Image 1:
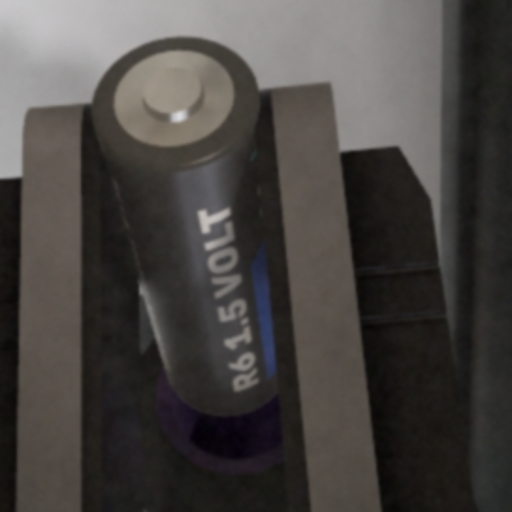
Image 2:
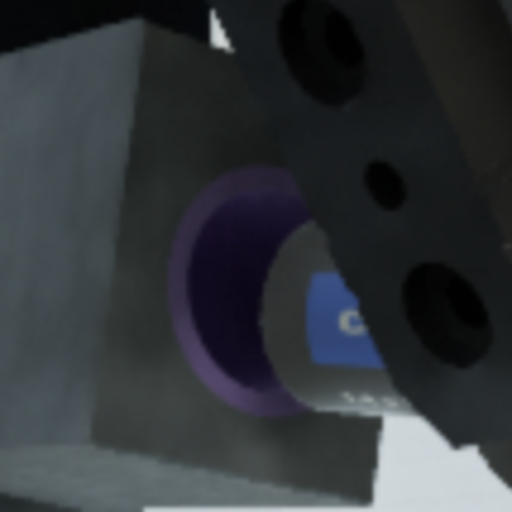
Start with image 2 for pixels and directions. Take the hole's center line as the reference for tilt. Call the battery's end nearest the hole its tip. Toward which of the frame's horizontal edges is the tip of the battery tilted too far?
Toward the top edge

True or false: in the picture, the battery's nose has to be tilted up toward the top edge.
False

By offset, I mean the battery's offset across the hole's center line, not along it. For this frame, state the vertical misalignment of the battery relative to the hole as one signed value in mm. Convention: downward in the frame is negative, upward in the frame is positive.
-2.1 mm

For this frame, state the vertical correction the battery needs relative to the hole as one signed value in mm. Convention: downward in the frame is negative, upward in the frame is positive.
+2.1 mm

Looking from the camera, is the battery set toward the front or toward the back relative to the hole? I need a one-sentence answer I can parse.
It is set toward the back.

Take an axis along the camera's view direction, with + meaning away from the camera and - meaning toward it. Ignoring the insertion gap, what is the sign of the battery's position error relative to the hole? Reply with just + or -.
+

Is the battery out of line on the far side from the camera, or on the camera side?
On the far side from the camera, 1.3 mm.
